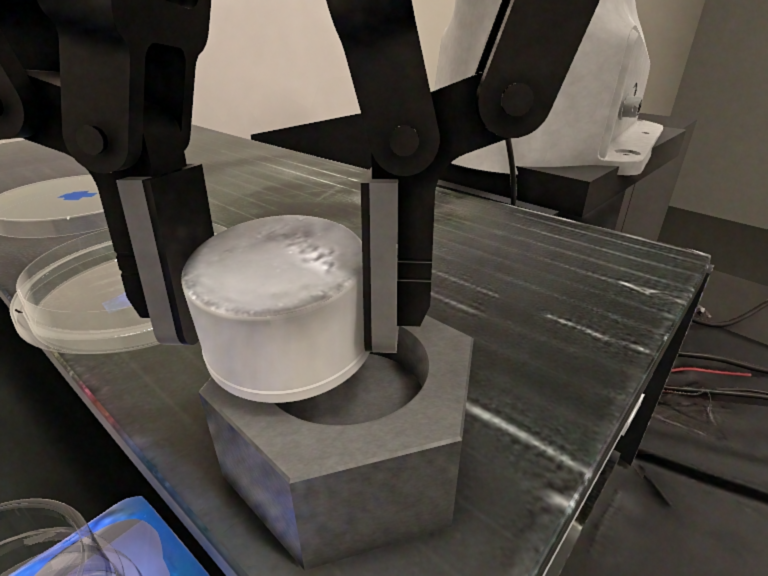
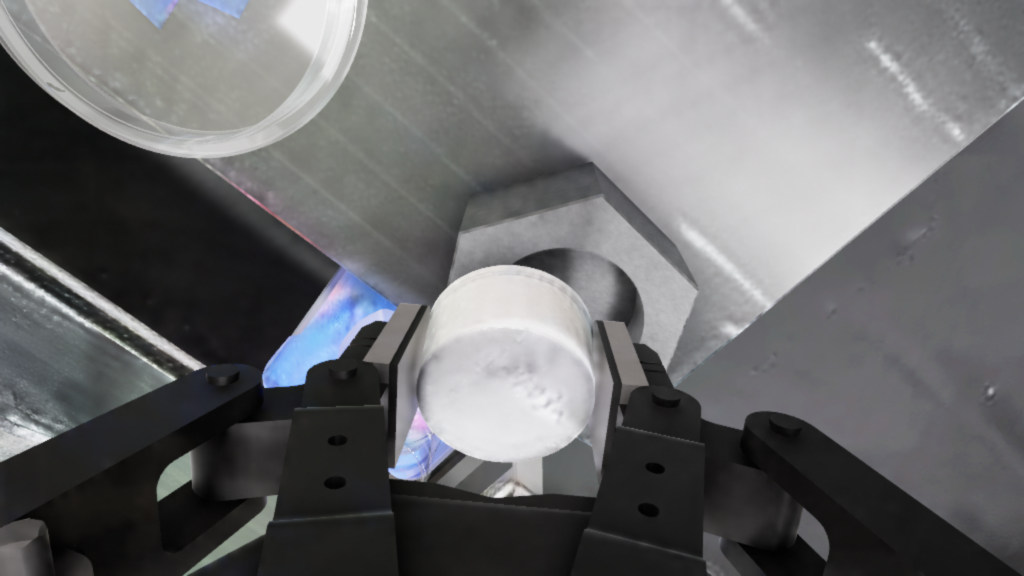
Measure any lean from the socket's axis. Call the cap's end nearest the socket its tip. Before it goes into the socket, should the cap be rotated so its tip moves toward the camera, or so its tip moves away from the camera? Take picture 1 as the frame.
It should be rotated so its tip moves toward the camera.

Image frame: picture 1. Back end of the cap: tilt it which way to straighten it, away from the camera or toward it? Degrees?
Away from the camera, 7°

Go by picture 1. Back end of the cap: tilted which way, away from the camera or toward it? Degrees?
Toward the camera, 7°

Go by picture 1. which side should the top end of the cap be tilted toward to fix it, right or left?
right

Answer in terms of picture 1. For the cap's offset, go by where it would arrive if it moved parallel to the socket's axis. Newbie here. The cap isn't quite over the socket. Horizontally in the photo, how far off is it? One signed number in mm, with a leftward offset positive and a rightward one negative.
+12.8 mm

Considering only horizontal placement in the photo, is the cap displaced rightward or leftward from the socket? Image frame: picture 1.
It's displaced leftward.

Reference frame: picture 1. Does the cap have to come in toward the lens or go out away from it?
in
